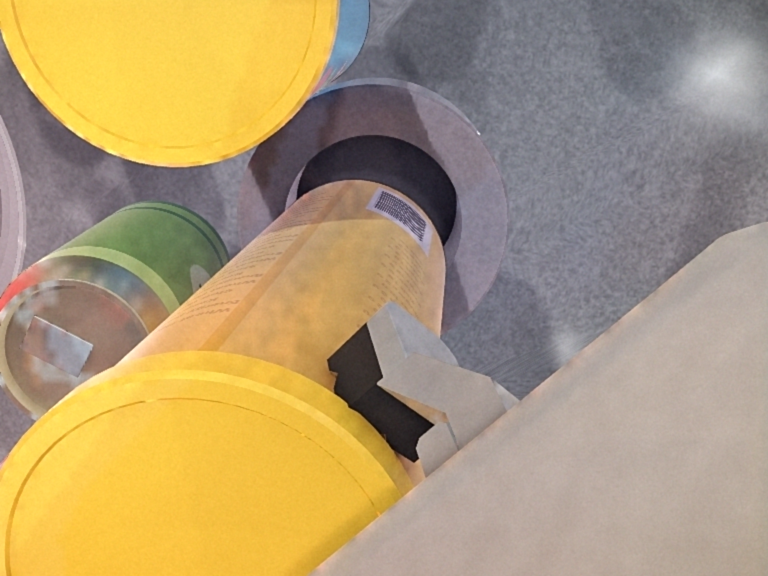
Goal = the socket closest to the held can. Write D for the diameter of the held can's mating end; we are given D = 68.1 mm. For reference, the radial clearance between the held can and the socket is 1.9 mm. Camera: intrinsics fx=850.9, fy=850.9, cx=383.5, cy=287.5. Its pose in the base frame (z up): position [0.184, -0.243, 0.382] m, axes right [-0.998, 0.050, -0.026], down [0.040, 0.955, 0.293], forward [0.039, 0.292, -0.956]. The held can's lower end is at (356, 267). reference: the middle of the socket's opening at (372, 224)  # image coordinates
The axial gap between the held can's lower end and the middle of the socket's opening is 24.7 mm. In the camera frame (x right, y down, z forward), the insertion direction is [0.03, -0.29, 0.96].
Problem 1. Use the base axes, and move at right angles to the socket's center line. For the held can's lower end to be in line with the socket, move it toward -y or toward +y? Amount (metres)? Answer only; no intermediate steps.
-y, 0.011 m
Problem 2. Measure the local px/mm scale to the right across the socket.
2.5
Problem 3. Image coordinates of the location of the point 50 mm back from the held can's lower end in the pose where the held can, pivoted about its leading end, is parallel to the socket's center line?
(347, 308)
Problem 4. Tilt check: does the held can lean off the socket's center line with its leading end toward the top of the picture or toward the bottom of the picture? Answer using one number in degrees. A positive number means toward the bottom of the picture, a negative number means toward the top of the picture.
1
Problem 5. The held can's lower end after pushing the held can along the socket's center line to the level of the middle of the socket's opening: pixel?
(360, 251)
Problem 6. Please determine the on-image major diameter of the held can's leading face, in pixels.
179 px
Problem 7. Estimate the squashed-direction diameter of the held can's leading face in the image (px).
170 px
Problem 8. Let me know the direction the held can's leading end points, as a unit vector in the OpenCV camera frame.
[0.09, -0.27, 0.96]
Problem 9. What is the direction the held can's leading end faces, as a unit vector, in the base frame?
[-0.06, 0.03, -1.00]
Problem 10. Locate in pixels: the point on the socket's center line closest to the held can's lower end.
(370, 239)
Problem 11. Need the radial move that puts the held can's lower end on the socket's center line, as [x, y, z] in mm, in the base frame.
[-5.8, -10.8, 0.0]
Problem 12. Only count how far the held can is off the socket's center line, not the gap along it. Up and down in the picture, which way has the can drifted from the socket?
Down
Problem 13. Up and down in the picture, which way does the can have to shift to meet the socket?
Up
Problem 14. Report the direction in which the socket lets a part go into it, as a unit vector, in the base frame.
[0.00, 0.00, -1.00]
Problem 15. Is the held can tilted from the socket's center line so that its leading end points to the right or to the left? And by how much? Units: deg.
right, 4°
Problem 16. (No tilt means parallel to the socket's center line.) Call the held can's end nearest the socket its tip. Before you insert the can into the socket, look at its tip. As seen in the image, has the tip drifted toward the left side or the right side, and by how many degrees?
The right side, 4 degrees
